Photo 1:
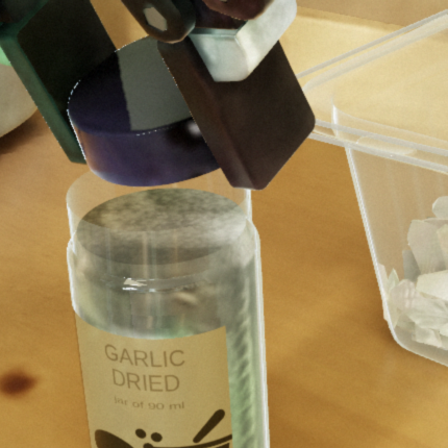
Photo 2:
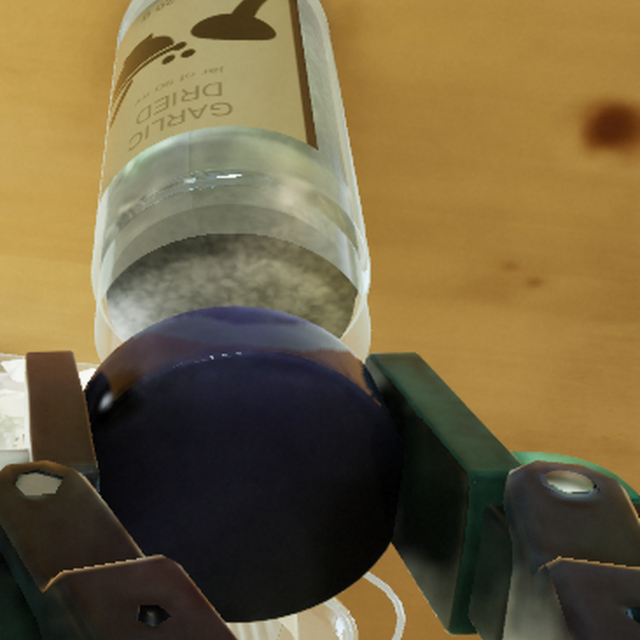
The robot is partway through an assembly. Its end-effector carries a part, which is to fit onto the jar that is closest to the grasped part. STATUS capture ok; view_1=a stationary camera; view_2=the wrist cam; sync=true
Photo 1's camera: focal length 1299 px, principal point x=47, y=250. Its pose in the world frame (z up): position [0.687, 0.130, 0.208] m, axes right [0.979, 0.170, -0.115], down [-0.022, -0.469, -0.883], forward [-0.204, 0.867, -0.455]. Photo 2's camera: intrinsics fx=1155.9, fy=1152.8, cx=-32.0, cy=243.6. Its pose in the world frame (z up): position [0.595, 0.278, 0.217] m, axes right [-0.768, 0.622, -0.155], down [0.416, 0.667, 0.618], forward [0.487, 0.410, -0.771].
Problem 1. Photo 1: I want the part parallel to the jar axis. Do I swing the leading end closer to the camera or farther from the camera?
Closer
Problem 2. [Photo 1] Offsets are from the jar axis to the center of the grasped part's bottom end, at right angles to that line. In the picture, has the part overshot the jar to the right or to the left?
It has overshot to the right.
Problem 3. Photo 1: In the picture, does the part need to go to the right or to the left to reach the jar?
It needs to go to the left.
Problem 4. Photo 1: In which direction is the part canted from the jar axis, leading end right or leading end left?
Right
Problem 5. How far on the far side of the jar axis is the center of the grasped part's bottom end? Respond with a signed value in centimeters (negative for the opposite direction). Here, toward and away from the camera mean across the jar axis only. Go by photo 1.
0.76
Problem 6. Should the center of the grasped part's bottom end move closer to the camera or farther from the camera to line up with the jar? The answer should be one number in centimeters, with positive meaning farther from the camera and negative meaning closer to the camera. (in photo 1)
-0.76
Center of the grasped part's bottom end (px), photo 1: x=184, y=125
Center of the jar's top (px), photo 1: x=160, y=224
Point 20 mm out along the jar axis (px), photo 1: x=153, y=138
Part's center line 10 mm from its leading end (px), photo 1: x=170, y=86
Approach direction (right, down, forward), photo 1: [0.12, 0.88, 0.46]
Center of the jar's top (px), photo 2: x=228, y=301
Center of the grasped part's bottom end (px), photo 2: x=226, y=442
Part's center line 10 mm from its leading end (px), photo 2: x=235, y=484
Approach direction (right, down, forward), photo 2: [0.15, -0.62, 0.77]
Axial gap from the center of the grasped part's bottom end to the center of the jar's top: 1.92 cm
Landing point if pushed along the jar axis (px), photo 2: x=224, y=350
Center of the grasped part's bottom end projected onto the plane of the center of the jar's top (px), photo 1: x=190, y=206
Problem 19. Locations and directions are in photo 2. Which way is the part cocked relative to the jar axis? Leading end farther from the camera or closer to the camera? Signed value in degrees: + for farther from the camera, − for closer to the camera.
14
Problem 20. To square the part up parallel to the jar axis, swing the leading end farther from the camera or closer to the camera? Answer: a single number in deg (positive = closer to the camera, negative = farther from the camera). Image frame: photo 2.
14
